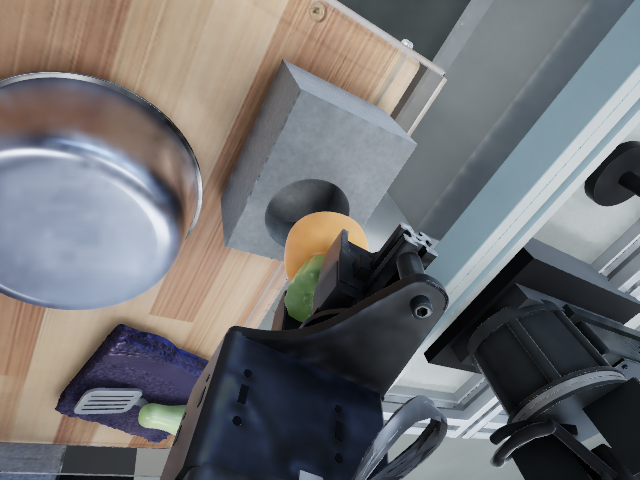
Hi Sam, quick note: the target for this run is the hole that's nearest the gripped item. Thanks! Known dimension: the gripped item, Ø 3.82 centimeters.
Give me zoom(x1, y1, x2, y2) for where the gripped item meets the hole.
zoom(210, 160, 370, 320)
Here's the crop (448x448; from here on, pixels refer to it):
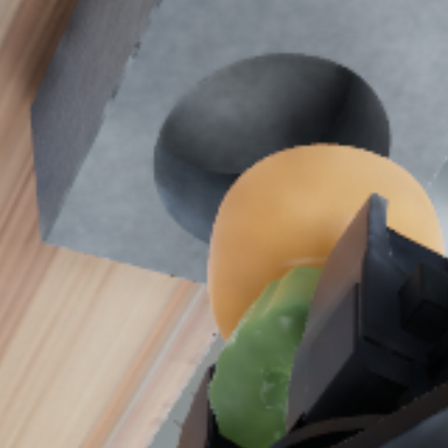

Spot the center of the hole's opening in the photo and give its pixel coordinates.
(274, 158)

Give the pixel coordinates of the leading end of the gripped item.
(326, 238)

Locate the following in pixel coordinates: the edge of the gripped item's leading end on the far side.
(355, 325)

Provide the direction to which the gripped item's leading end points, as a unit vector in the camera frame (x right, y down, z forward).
[0.01, -0.52, 0.85]

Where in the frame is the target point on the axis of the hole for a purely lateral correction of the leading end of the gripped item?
(302, 232)

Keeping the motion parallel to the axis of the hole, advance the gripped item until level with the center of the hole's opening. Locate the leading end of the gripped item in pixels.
(297, 164)

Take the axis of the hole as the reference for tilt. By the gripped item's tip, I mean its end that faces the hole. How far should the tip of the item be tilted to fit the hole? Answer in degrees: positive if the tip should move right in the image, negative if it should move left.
-11°

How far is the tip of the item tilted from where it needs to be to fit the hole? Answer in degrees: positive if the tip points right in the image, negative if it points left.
+11°

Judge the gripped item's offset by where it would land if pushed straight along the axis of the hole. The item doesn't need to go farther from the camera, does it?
No, it doesn't.

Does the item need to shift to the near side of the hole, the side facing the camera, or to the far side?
near

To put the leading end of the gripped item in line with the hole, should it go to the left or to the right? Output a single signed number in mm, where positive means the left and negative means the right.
3.5

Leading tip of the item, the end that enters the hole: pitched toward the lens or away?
Away

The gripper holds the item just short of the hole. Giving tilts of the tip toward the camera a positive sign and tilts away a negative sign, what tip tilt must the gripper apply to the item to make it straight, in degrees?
+10°
